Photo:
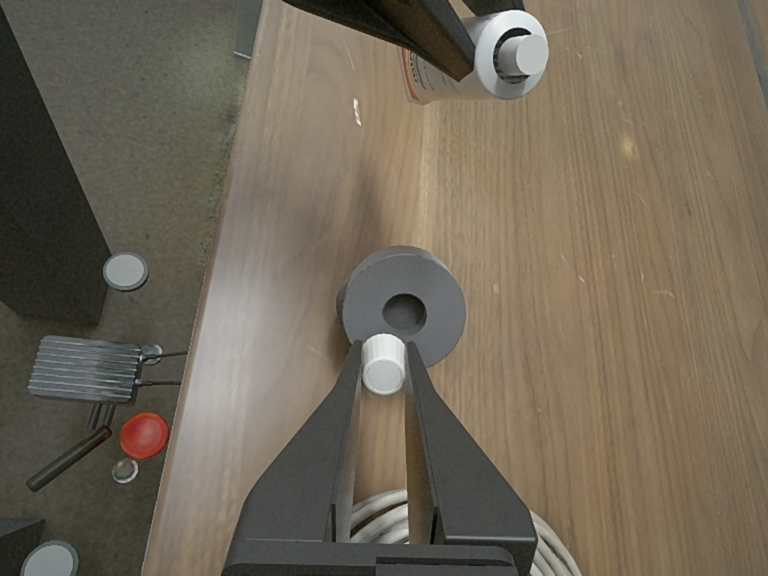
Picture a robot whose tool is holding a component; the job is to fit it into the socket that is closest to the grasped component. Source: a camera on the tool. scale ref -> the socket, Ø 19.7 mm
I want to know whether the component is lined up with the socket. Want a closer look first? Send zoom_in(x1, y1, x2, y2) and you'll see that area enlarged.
zoom_in(330, 250, 460, 380)
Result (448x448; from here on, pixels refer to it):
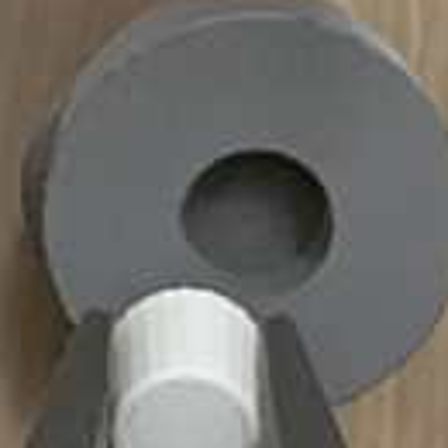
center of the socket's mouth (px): (256, 225)
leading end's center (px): (185, 360)
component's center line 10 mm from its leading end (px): (186, 404)
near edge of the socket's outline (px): (247, 149)
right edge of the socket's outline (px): (334, 216)
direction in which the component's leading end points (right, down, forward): [0.00, -0.31, 0.95]
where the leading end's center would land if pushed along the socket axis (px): (181, 260)
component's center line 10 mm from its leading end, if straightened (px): (187, 396)
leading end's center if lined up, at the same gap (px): (274, 319)
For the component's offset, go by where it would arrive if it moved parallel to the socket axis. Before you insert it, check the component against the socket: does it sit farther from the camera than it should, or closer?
Farther
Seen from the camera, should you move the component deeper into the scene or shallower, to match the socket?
Shallower
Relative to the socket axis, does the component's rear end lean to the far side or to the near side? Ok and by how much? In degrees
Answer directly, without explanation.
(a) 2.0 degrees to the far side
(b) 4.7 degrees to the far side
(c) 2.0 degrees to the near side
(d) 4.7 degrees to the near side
b
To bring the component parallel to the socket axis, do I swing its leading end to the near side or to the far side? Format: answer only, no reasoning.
far side
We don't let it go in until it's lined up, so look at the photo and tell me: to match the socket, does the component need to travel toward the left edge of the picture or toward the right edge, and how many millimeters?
Toward the right edge, 9.9 mm
